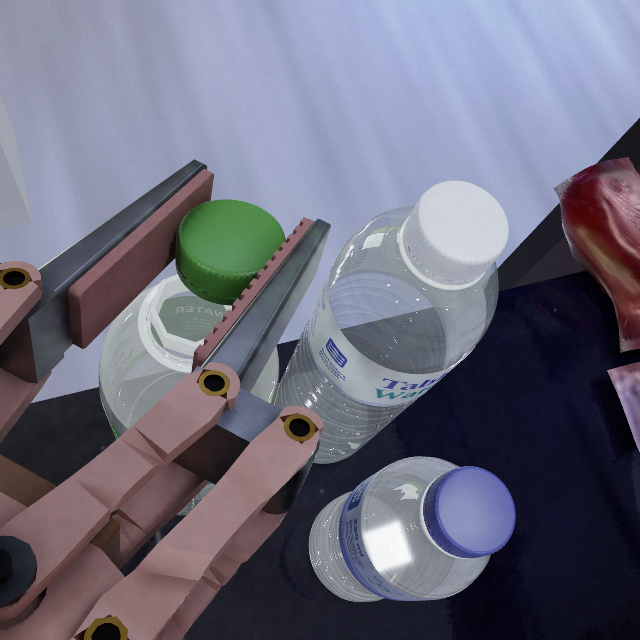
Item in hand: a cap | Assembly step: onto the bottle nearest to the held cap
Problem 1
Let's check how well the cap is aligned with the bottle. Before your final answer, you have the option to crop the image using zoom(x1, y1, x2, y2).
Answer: zoom(80, 170, 350, 440)
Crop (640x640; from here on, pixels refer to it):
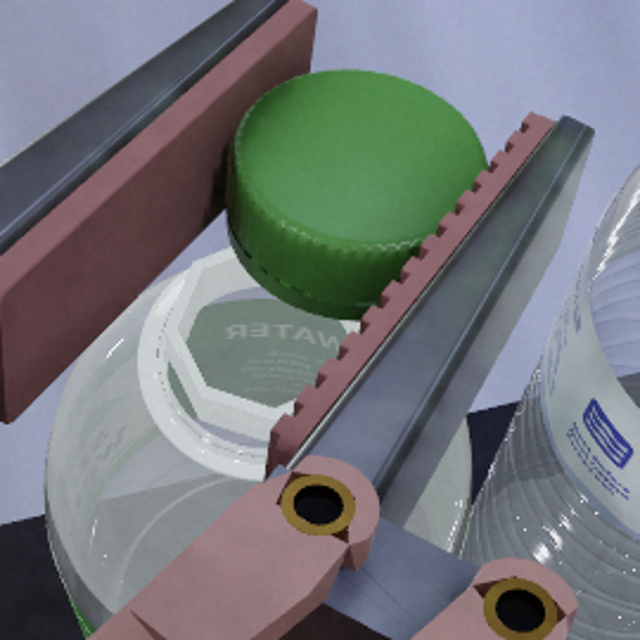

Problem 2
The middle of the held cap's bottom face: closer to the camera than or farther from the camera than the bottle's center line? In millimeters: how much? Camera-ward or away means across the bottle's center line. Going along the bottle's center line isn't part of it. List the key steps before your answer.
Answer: Bottom at [354, 223], bottle at [269, 324]
Gap along the axis ≈ 8.7 mm
Pushed straight on, it lands at [349, 256]
Its miss has a component of 75.0 px farther from the camera
Scale that way ≈ 7.57 px/mm
Offset = 75.0 / 7.57 = 9.9 mm
=> Farther, 9.9 mm

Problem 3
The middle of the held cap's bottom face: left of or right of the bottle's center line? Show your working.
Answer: Bottom at [354, 223], bottle at [269, 324]
Gap along the axis ≈ 8.7 mm
Pushed straight on, it lands at [349, 256]
Its miss has a component of 73.1 px right
Scale that way ≈ 8.5 px/mm
Offset = 73.1 / 8.5 = 8.6 mm
=> Right

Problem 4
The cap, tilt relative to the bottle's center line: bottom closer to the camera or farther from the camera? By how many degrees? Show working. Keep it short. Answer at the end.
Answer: If it were straight, the cap would be seen about 28° from end-on
It's seen about 42° from end-on
Its top leans 42 - 28 = 14° farther from the camera, so its bottom points closer to the camera
=> Closer, 14 degrees
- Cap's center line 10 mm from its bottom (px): [361, 163]
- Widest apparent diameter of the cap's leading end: 254 px
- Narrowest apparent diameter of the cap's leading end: 186 px
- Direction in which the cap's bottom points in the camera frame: [-0.19, 0.60, 0.78]
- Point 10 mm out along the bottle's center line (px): [271, 288]
